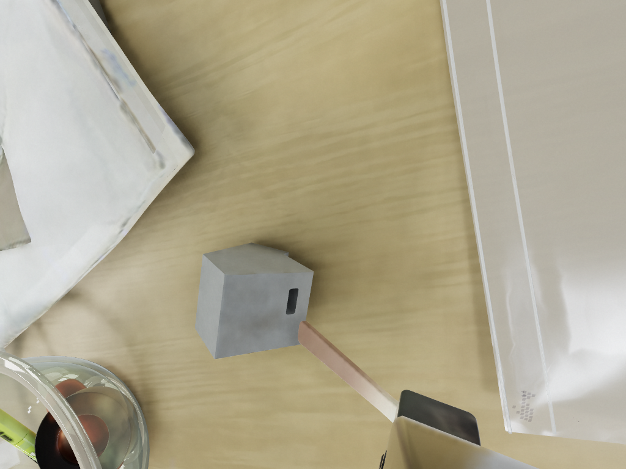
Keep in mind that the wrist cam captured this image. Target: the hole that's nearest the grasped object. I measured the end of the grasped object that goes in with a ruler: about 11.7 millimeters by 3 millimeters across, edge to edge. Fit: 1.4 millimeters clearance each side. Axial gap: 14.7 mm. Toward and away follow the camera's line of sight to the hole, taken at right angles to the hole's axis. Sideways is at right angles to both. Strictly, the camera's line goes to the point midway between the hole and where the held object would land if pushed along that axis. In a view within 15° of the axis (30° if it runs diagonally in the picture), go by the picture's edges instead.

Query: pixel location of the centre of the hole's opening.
(292, 301)

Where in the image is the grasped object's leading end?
(300, 329)

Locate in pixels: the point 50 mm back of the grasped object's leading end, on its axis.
(368, 388)

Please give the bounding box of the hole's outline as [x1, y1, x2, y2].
[285, 288, 298, 314]

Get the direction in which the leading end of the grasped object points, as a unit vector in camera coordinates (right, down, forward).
[-0.54, -0.23, 0.81]

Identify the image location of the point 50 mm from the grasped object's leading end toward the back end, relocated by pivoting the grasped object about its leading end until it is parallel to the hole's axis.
(369, 388)

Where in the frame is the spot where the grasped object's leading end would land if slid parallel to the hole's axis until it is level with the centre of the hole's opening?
(286, 317)

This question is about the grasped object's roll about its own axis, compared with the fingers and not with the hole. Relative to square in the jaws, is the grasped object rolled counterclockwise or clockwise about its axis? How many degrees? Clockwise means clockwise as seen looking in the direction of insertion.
counterclockwise, 1 degree

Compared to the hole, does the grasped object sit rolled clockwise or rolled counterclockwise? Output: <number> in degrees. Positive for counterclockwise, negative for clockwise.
2

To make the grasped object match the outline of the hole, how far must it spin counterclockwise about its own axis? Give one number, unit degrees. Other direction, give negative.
-2

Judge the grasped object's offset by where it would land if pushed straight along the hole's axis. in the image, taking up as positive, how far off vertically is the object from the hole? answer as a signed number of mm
-8 mm

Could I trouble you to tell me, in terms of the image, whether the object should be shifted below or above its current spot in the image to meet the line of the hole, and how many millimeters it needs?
Above, 8 mm
